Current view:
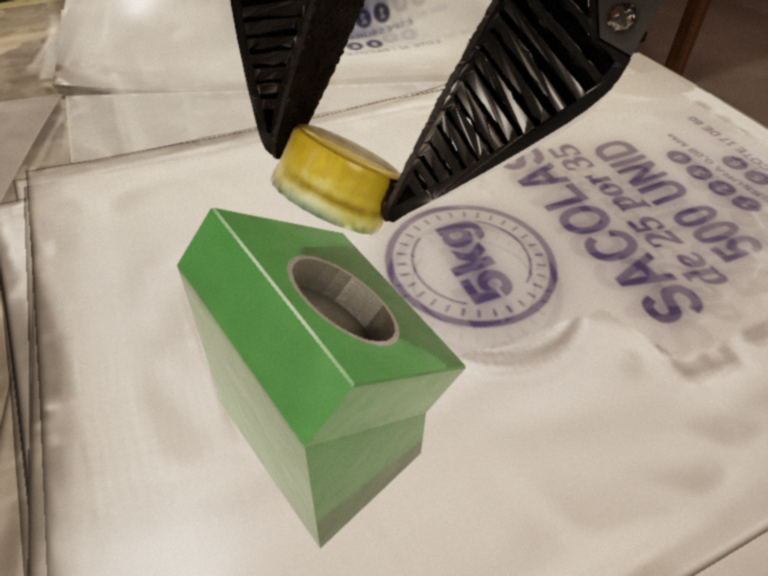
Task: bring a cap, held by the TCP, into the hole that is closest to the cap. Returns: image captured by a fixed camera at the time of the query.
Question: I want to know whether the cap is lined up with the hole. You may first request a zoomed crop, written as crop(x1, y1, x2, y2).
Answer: crop(40, 110, 400, 470)
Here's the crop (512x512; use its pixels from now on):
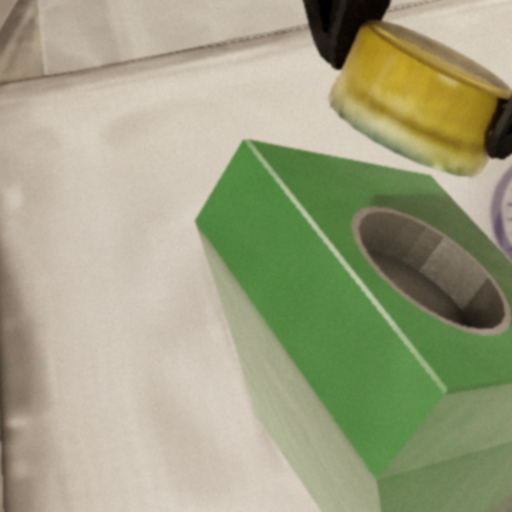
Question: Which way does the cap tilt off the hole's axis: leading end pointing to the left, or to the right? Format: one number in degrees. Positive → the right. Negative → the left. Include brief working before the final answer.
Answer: Leading end at (407, 133)
10 mm back along its center line: (433, 78)
If it were straight, that would be at (441, 83)
The difference has a component of 9.2 px to the left
At about 6.29 px/mm, that's 9.2 / 6.29 = 1.5 mm
Its rear end leans asin(1.5 / 10) = 9° that way, so its leading end points to the right
Final answer: 9
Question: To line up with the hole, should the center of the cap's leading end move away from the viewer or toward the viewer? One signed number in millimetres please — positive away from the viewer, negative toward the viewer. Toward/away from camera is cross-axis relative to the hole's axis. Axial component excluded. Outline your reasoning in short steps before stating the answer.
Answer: Leading end at (407, 133), hole at (434, 268)
Gap along the axis ≈ 14.6 mm
Pushed straight in, it lands at (361, 201)
Its miss has a component of 13.0 px away from the viewer
Scale that way ≈ 2.28 px/mm
Offset = 13.0 / 2.28 = 5.7 mm
Final answer: -5.7
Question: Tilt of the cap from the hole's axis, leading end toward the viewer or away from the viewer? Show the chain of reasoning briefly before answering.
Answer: Leading end at (407, 133)
10 mm back along its center line: (433, 78)
If it were straight, that would be at (441, 83)
The difference has a component of 0.4 px away from the viewer
At about 1.41 px/mm, that's 0.4 / 1.41 = 0.3 mm
Its rear end leans asin(0.3 / 10) = 2° that way, so its leading end points toward the viewer
Final answer: toward
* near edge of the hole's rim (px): (416, 301)
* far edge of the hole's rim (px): (448, 240)
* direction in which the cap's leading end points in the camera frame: [-0.45, 0.83, 0.33]
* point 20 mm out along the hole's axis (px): (503, 174)
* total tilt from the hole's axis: 9°
